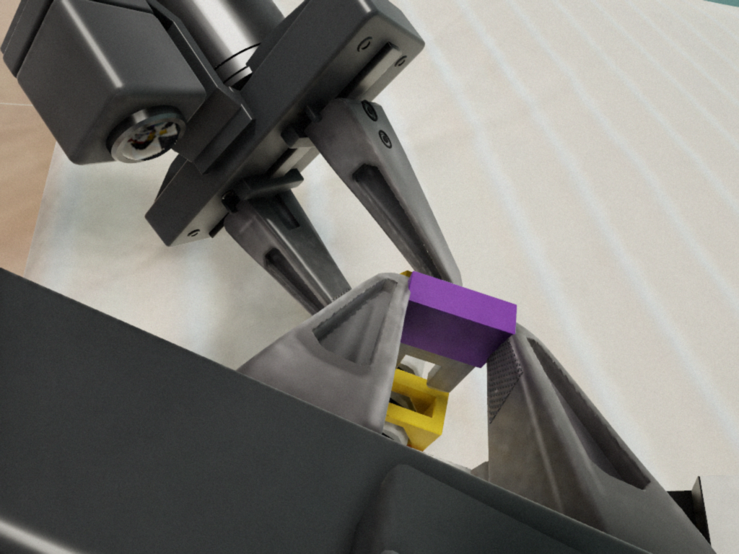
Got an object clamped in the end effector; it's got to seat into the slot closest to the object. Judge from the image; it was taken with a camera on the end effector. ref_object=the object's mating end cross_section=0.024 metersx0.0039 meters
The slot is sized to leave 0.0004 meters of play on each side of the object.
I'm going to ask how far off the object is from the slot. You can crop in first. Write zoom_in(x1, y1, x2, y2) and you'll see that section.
zoom_in(280, 230, 490, 440)
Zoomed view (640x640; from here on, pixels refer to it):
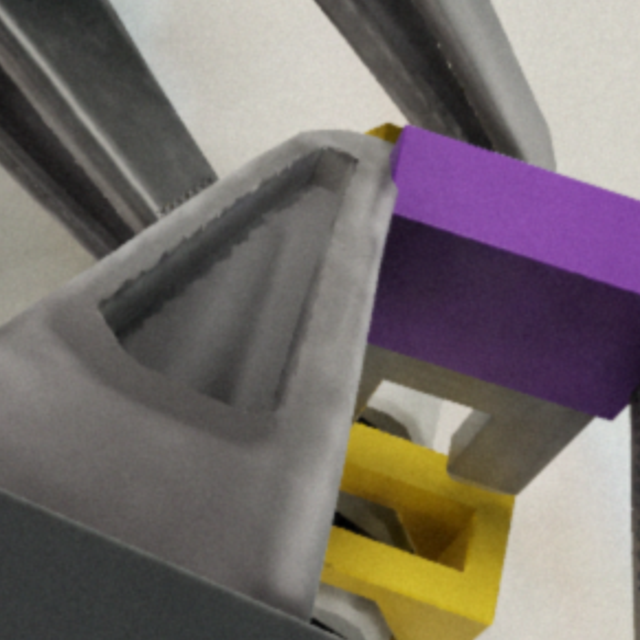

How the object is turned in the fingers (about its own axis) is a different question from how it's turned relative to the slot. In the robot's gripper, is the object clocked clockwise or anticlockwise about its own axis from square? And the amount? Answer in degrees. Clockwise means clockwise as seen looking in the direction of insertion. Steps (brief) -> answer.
Across its bottom, its midline runs from (273, 414) to (502, 487)
Square in the fingers, that would run from (277, 402) to (499, 499)
So it's rolled about 7° anticlockwise
Answer: Anticlockwise, 7 deg

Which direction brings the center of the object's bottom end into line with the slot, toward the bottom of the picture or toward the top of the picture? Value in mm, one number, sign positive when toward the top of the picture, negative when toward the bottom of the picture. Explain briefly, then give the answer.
Bottom at (388, 450), slot at (348, 496)
Gap along the axis ≈ 5.0 mm
Pushed straight in, it lands at (373, 471)
Its miss has a component of 26.9 px toward the top of the picture
Scale that way ≈ 9.99 px/mm
Offset = 26.9 / 9.99 = 2.7 mm
Answer: -2.7

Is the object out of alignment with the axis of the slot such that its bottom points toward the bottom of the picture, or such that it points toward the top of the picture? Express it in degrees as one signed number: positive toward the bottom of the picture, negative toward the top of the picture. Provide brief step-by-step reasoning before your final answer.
Bottom at (388, 450)
30 mm back along its center line: (498, 302)
If it were straight, that would be at (499, 296)
The difference has a component of 6.1 px toward the bottom of the picture
At about 11.54 px/mm, that's 6.1 / 11.54 = 0.5 mm
Its upper end leans asin(0.5 / 30) = 1° that way, so its bottom points toward the top of the picture
Answer: -1

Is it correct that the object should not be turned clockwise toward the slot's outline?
No

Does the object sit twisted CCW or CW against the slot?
It sits twisted 2° CCW.
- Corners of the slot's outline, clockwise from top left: (235, 422), (477, 510), (464, 571), (216, 482)
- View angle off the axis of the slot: 26 deg
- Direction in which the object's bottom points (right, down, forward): [-0.21, 0.55, 0.80]
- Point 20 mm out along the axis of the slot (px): (410, 407)
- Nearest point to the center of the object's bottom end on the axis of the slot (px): (362, 475)
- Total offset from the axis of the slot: 3.7 mm
